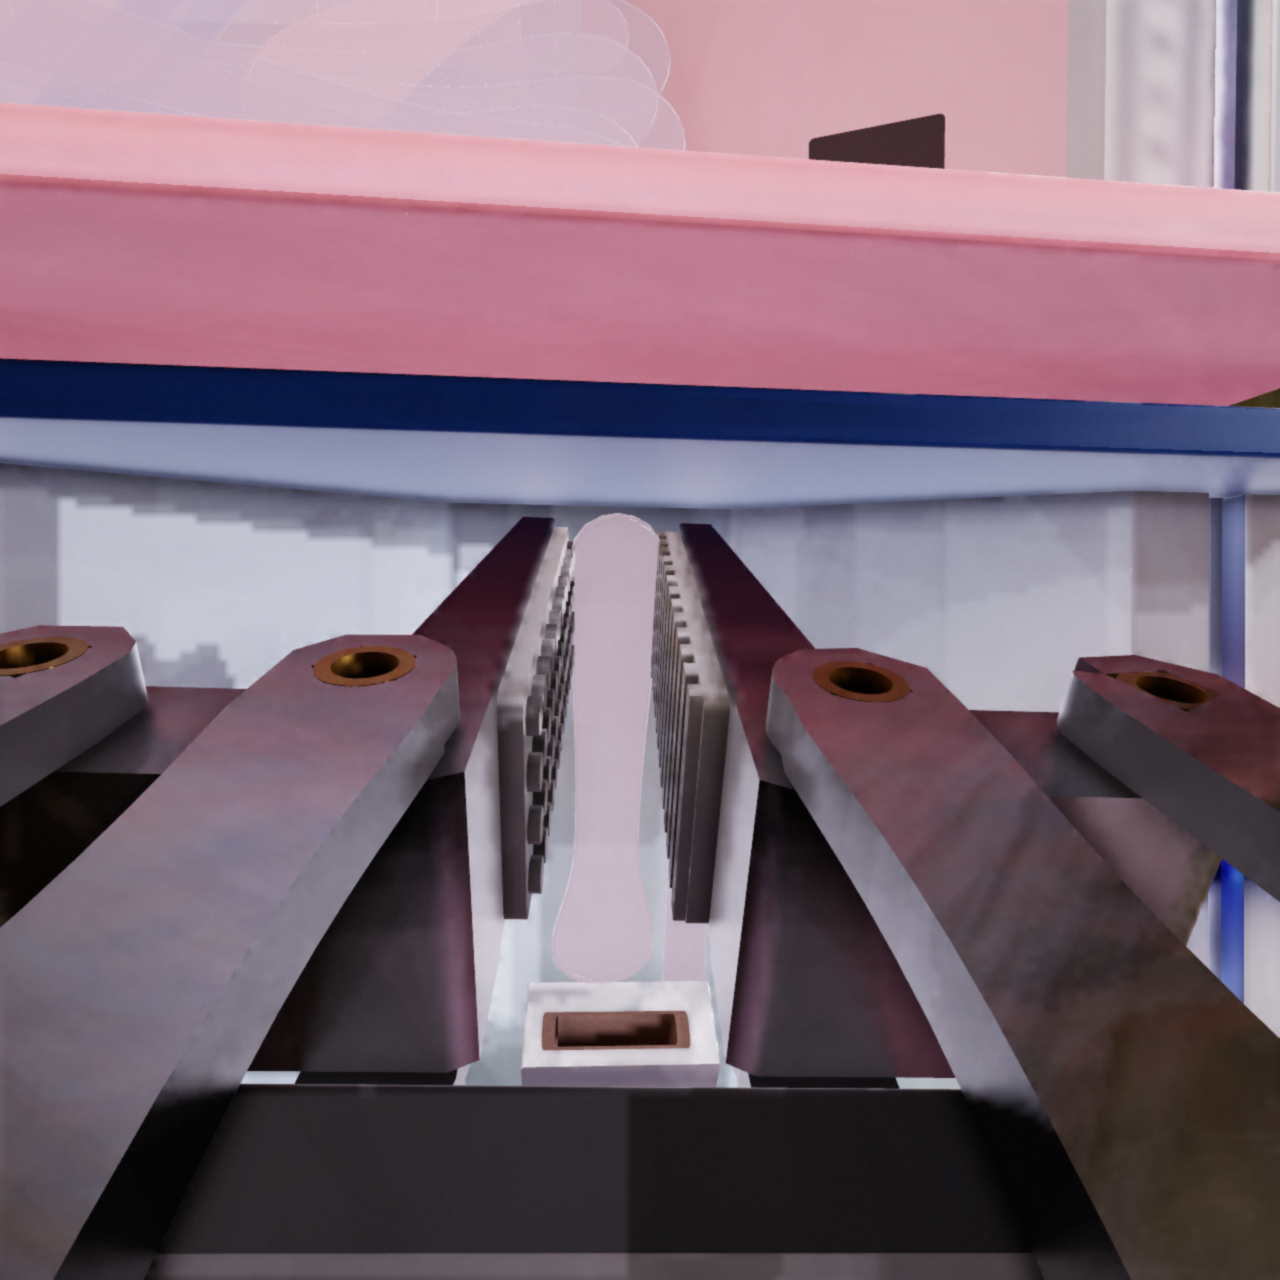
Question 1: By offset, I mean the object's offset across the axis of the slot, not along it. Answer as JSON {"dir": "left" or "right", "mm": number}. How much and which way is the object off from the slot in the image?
{"dir": "left", "mm": 4.3}
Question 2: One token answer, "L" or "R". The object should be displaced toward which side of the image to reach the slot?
R
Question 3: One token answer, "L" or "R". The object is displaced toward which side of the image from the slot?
L
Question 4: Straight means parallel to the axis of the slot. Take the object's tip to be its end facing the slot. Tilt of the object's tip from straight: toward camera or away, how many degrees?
Away, 5°
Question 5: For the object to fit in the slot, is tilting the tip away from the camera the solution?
No
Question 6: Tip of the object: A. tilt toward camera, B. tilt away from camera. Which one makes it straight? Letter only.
A
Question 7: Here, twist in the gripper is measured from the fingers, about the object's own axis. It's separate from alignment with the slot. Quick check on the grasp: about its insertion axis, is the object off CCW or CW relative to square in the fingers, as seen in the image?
CCW
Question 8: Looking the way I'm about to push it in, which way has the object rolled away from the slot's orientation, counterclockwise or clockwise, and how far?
Counterclockwise, 2°.
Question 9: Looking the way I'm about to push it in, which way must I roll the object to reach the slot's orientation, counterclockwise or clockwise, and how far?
Clockwise, 2°.
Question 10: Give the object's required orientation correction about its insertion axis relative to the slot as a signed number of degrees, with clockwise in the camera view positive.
2°
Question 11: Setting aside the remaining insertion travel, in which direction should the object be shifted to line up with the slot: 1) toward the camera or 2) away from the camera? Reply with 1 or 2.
1
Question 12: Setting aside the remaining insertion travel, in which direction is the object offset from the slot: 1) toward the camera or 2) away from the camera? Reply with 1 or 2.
2
